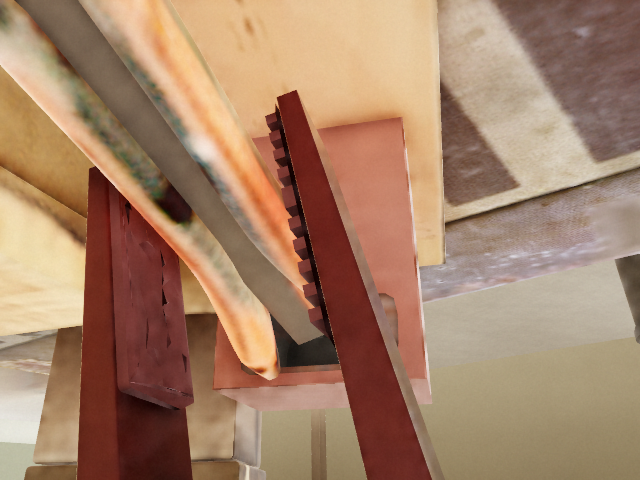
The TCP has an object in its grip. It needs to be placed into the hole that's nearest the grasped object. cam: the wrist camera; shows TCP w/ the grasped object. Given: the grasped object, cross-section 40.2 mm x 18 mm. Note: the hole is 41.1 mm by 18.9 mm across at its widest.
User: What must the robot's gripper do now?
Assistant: Tilt the object's back end 4.6 degrees right and 8.2 degrees toward the bottom of the picture, pivoting on its leading end. Twist it 18.0 degrees clockwise, as seen from its back end. Then push it straight in.
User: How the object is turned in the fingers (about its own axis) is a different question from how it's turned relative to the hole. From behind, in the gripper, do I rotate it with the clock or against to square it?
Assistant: with
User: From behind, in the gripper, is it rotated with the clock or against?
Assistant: against
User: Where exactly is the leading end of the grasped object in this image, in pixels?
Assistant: (314, 332)
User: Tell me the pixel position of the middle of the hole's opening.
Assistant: (317, 333)
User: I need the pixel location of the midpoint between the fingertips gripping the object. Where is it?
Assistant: (215, 164)
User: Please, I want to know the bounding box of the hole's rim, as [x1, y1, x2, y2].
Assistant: [251, 298, 387, 369]
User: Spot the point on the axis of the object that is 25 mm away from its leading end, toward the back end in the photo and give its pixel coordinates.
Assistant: (286, 294)
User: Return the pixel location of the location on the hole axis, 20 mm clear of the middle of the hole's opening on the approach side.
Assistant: (301, 314)
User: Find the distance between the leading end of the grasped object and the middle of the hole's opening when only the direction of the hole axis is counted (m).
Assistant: 0.0021 m
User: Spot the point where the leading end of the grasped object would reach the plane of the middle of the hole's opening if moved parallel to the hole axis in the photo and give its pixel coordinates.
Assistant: (316, 334)
